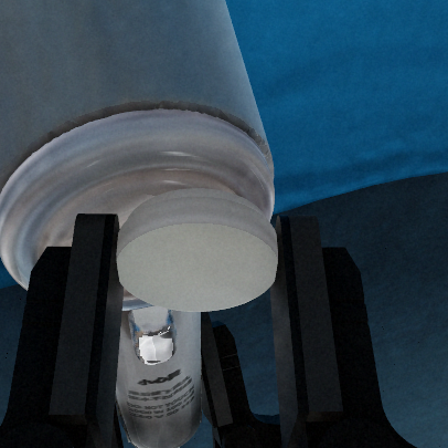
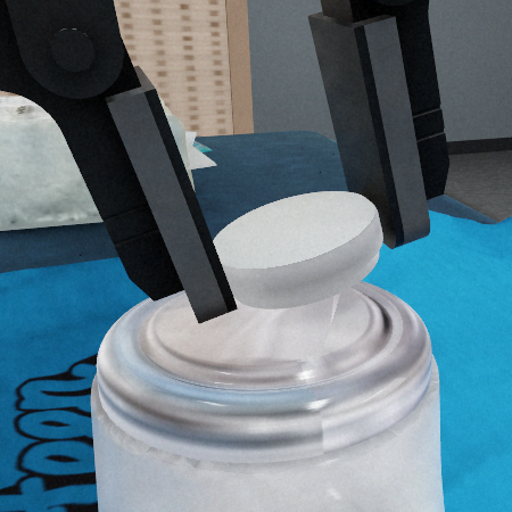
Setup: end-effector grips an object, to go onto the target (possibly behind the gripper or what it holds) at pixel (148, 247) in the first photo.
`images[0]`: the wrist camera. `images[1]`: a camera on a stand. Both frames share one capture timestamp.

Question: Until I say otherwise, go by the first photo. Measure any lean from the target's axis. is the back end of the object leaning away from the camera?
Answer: no
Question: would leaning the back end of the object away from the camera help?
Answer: yes
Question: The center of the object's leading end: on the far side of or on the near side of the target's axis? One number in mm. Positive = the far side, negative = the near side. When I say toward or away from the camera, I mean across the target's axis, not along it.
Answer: -6.4
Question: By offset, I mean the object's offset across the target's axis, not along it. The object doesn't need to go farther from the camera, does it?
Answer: Yes, it does.
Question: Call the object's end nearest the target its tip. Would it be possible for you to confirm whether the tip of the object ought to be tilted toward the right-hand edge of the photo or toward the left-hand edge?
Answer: It ought to be tilted toward the left-hand edge.
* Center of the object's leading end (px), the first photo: (197, 234)
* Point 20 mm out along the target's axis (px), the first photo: (171, 335)
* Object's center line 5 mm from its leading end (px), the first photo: (197, 256)
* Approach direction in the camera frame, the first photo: [-0.29, -0.76, 0.58]
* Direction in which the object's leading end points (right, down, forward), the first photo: [-0.04, -0.79, 0.62]
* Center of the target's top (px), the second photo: (268, 315)
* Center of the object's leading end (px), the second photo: (305, 268)
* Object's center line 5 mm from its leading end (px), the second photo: (297, 243)
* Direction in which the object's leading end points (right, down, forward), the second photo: [0.21, 0.84, 0.50]
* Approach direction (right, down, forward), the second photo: [-0.02, 0.90, 0.42]
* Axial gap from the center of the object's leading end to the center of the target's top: 4.6 mm
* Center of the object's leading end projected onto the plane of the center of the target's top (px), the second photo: (305, 291)
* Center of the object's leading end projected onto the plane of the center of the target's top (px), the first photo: (191, 215)
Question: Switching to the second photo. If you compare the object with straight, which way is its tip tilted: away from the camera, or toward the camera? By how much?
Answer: Away from the camera, 4 degrees
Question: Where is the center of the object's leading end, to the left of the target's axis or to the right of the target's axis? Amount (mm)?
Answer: 6.6 mm right
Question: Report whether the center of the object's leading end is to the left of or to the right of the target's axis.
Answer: Right
